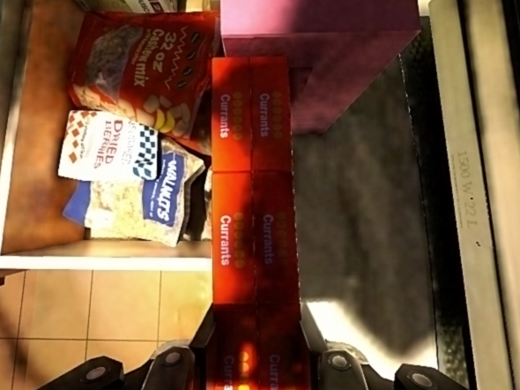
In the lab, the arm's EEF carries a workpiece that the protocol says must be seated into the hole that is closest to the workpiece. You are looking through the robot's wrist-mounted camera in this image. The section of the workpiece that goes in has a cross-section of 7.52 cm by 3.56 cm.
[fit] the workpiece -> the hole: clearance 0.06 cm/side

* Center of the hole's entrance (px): [272, 101]
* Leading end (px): [251, 96]
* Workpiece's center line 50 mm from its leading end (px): [253, 174]
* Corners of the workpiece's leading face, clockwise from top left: [211, 56], [288, 54], [274, 118], [230, 119]
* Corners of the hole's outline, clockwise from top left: [242, 68], [313, 66], [290, 121], [247, 122]
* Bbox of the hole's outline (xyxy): [242, 66, 313, 122]
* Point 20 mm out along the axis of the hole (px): [273, 129]
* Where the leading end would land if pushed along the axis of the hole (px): [251, 92]
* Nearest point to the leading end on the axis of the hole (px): [272, 104]

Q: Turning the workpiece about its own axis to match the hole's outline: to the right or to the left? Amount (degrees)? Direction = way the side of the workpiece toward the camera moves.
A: 0°

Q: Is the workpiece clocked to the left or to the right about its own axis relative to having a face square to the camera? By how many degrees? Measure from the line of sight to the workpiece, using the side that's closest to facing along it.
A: Left, 1°

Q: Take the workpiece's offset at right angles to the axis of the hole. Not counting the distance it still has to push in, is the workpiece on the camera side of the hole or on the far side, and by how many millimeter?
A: On the camera side, 14 mm.

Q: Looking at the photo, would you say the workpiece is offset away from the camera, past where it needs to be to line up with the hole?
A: No
